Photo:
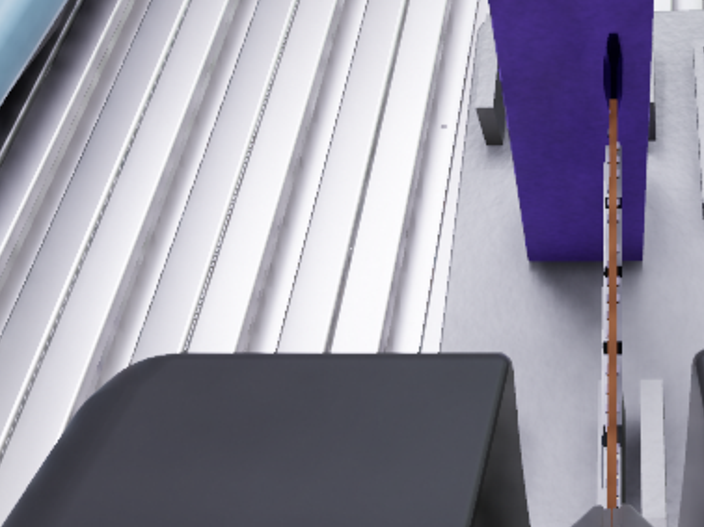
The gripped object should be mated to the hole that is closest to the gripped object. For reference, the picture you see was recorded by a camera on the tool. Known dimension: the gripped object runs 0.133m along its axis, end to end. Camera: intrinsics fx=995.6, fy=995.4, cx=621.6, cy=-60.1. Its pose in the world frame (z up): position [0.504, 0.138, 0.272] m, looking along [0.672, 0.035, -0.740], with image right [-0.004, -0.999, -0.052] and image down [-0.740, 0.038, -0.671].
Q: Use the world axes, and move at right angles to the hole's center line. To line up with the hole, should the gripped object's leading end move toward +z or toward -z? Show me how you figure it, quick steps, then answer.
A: Move to the right ≈ -0.2 mm, along [0.00, -1.00, -0.06]
Move away from the viewer ≈ -3.9 mm, along [0.00, 0.06, -1.00]
z: -0.2 × -0.06 + -3.9 × -1.0 = 3.9 mm
So: +z
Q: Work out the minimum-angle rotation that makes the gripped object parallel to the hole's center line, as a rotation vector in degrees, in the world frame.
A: [0, 0, 0]
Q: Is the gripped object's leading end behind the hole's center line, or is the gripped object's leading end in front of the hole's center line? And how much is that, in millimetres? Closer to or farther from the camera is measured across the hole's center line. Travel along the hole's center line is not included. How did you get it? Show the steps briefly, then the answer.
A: Leading end at (613, 140), hole at (613, 77)
Gap along the axis ≈ 12.9 mm
Pushed straight in, it lands at (613, 87)
Its miss has a component of 10.5 px away from the viewer
Scale that way ≈ 2.67 px/mm
Offset = 10.5 / 2.67 = 3.9 mm
So: 3.9 mm behind
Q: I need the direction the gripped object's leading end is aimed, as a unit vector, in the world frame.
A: [1.00, 0.00, -0.01]
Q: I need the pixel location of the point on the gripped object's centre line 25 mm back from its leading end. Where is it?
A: (613, 256)
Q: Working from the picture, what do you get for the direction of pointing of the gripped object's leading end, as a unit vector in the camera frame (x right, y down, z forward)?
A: [0.00, -0.74, 0.68]
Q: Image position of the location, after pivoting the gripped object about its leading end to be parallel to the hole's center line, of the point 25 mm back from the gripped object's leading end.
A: (613, 256)
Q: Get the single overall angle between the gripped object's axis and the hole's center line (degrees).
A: 0
